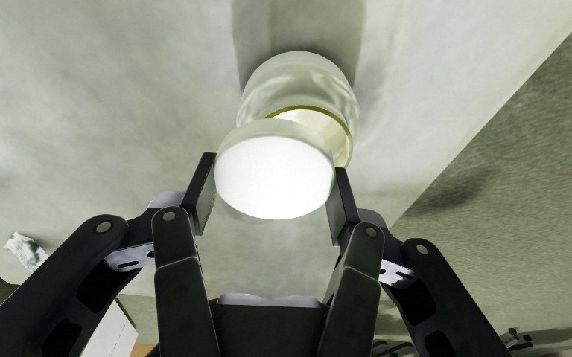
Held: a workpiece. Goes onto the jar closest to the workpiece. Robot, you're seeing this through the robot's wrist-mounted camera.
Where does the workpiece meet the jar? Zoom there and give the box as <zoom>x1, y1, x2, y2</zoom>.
<zoom>140, 0, 400, 260</zoom>
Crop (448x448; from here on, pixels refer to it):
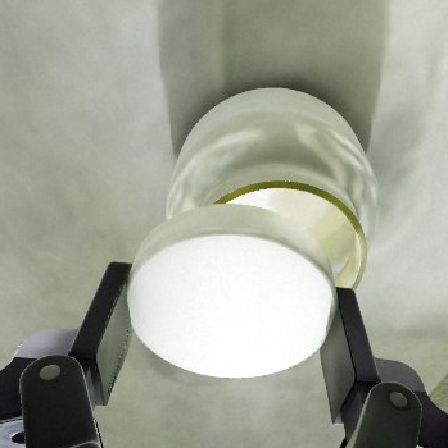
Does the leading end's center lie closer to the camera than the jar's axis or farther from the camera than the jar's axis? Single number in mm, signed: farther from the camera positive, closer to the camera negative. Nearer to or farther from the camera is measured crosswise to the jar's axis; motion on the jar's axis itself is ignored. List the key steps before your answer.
Leading end at [233, 290], jar at [275, 268]
Gap along the axis ≈ 5.6 mm
Pushed straight on, it lands at [233, 279]
Its miss has a component of 10.6 px farther from the camera
Scale that way ≈ 2.4 px/mm
Offset = 10.6 / 2.4 = 4.4 mm
=> 4.4
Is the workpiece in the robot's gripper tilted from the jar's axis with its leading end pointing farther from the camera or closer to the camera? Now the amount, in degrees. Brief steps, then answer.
If it were straight, the workpiece would be seen about 40° from end-on
It's seen about 43° from end-on
Its back end leans 43 - 40 = 3° farther from the camera, so its leading end points closer to the camera
=> closer, 3°
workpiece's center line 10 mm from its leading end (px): [232, 312]
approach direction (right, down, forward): [0.00, -0.67, 0.74]
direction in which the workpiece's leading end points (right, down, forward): [0.01, -0.72, 0.70]
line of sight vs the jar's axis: 37°
